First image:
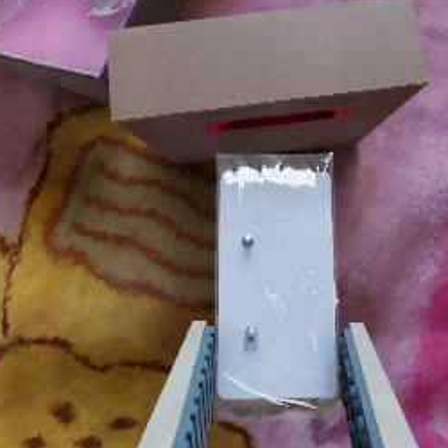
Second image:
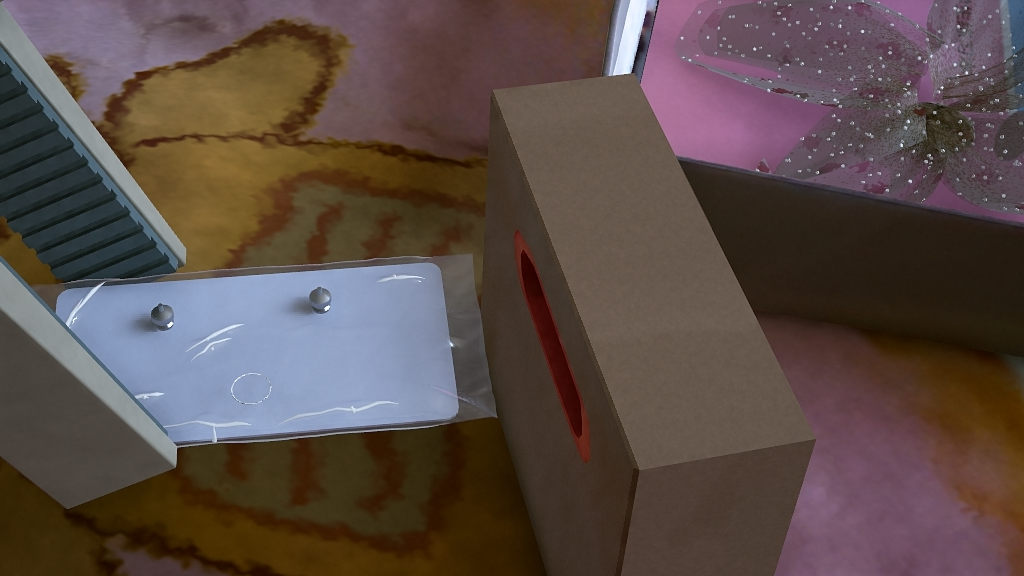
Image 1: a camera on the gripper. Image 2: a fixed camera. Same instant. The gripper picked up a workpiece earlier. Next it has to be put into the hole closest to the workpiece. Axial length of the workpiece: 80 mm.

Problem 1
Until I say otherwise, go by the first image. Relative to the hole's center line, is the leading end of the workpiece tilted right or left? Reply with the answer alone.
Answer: Right
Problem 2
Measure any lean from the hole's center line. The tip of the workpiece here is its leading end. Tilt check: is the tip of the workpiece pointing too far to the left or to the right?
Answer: right
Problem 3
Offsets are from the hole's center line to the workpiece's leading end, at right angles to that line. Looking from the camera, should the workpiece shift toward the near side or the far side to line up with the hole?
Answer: Far side
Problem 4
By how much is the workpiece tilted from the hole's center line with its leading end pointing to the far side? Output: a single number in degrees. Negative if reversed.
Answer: -1
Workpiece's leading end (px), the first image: (274, 153)
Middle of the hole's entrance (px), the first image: (276, 120)
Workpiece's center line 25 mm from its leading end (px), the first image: (275, 230)
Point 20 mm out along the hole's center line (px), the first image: (284, 179)
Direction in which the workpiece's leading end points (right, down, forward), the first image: [0.00, -0.99, 0.14]
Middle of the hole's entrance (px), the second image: (549, 338)
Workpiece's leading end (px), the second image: (485, 332)
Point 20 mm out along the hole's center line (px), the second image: (438, 355)
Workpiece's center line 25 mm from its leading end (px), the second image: (341, 343)
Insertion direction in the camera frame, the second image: [0.97, -0.14, 0.20]
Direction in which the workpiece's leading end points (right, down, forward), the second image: [0.99, -0.07, 0.11]
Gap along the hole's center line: 11 mm
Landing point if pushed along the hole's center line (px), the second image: (547, 323)
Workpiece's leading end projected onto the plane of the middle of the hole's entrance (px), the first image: (270, 119)
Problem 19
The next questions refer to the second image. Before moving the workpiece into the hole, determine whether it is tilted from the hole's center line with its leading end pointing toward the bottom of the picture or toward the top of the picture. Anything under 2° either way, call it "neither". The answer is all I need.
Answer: Down
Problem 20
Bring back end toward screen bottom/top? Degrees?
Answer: Toward screen bottom, 4°
